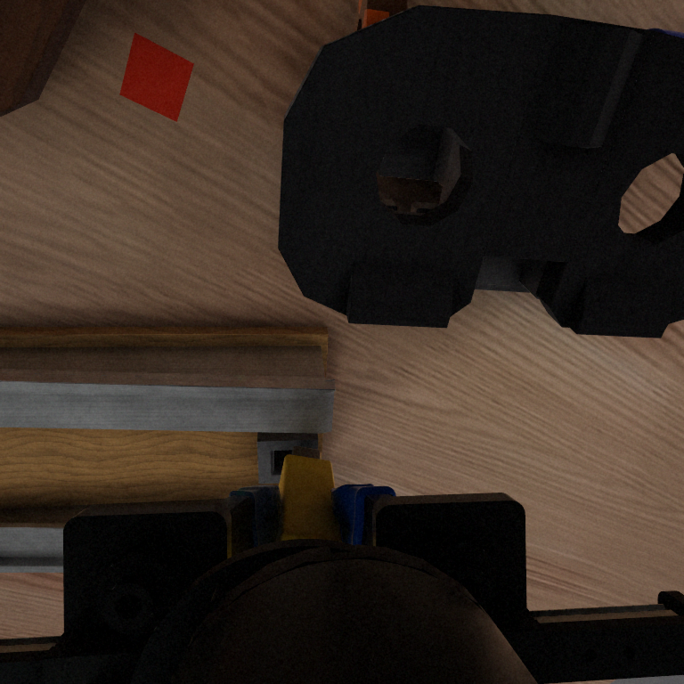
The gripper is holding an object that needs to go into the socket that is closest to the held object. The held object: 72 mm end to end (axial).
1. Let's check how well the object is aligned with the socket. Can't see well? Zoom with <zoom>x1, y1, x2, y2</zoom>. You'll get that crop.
<zoom>200, 380, 400, 580</zoom>
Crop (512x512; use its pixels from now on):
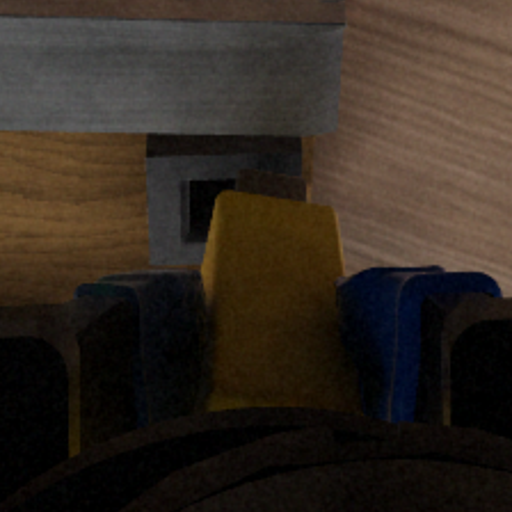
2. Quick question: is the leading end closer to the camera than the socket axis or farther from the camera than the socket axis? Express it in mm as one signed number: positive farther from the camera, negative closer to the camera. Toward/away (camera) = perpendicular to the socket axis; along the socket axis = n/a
-7
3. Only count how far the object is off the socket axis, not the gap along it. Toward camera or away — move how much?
7 mm away from the camera.
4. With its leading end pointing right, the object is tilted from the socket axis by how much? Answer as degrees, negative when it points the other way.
1
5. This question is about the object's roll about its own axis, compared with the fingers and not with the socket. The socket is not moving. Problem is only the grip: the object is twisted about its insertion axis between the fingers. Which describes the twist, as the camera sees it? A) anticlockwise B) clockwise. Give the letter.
B
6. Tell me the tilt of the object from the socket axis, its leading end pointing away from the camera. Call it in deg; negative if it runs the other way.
18
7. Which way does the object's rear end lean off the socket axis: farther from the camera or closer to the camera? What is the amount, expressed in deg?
closer, 18 degrees
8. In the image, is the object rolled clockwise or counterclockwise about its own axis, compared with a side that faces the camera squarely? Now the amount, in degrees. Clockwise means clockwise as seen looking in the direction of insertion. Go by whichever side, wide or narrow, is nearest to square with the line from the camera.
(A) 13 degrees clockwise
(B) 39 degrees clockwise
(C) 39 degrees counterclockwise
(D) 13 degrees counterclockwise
A
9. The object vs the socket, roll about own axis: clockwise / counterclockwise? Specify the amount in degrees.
clockwise, 11 degrees
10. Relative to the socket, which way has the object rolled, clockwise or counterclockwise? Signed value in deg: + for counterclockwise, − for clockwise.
-11
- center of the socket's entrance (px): (224, 211)
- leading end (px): (265, 196)
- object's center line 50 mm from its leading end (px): (270, 364)
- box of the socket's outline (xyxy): [182, 179, 266, 241]
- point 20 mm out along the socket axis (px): (225, 297)
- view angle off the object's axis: 27 degrees
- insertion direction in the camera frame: [-0.11, -0.52, 0.84]
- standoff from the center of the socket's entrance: 4 mm
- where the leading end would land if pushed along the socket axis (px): (264, 179)
